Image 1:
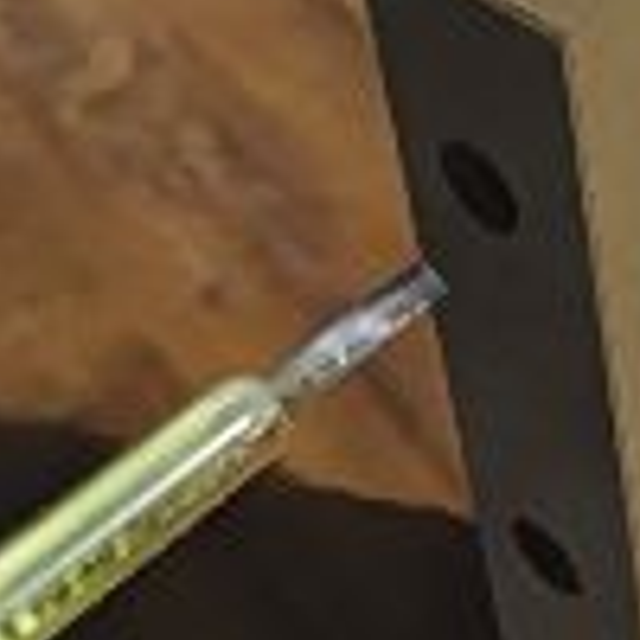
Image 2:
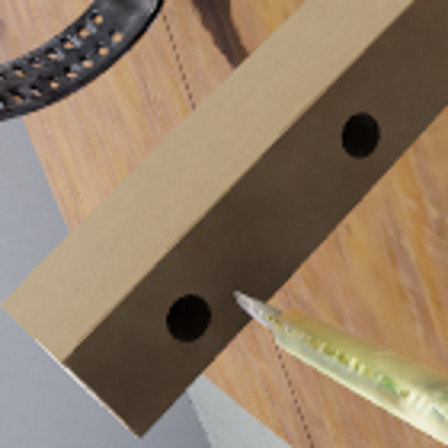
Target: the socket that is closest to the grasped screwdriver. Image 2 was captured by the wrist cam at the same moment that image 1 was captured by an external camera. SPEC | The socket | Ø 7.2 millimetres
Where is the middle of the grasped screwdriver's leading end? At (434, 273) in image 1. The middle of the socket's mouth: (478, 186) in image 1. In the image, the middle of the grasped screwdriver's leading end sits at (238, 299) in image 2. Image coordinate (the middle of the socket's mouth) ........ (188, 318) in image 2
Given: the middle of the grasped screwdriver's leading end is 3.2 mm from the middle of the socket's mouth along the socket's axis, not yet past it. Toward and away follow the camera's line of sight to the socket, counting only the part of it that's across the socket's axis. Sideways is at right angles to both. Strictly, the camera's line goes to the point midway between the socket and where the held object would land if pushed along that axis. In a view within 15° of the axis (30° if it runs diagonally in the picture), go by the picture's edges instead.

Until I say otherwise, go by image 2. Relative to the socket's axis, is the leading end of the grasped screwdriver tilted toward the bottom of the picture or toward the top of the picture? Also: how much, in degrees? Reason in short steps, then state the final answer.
Leading end at (238, 299)
30 mm back along its center line: (353, 361)
If it were straight, that would be at (355, 358)
The difference has a component of 3.6 px toward the bottom of the picture
At about 8.19 px/mm, that's 3.6 / 8.19 = 0.4 mm
Its rear end leans asin(0.4 / 30) = 1° that way, so its leading end points toward the top of the picture
Final answer: Up, 1°

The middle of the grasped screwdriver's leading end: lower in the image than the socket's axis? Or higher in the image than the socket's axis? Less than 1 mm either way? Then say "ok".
Higher

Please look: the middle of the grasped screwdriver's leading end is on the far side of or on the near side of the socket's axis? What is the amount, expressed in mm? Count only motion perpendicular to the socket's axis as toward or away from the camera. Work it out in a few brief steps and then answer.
Image 2: leading end at (238, 299), socket at (188, 318)
Image 1: leading end at (434, 273), socket at (478, 186)
Let g be the gap along the axis, d the offset away from image 2's camera, and s the offset downward in image 2
s ≈ -5.9 mm
In image 2 it looks 4.8 mm out along the axis: 0.5 g + 0.86 d + 0.03 s = 4.8
In image 1 it looks 5.7 mm out along the axis: 0.91 g + 0.35 d - 0.24 s = 5.7
Solving: g = 3.2 mm, d = 3.9 mm
Final answer: Far side, 3.9 mm
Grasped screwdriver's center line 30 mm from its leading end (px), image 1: (58, 563)
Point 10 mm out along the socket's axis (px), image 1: (359, 278)
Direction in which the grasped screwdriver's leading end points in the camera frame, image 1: [0.73, -0.52, 0.45]
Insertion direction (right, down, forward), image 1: [0.72, -0.53, 0.44]
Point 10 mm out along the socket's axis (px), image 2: (220, 337)
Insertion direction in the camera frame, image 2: [-0.56, -0.10, 0.82]
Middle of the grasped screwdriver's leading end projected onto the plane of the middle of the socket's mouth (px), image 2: (228, 294)
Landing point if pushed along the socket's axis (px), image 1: (470, 245)

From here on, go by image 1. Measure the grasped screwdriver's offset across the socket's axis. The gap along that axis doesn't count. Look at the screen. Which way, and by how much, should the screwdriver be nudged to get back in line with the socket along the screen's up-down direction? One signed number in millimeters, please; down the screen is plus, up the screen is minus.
-2.6 mm

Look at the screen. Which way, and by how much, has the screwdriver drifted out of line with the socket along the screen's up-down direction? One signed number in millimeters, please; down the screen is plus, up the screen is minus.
+2.6 mm
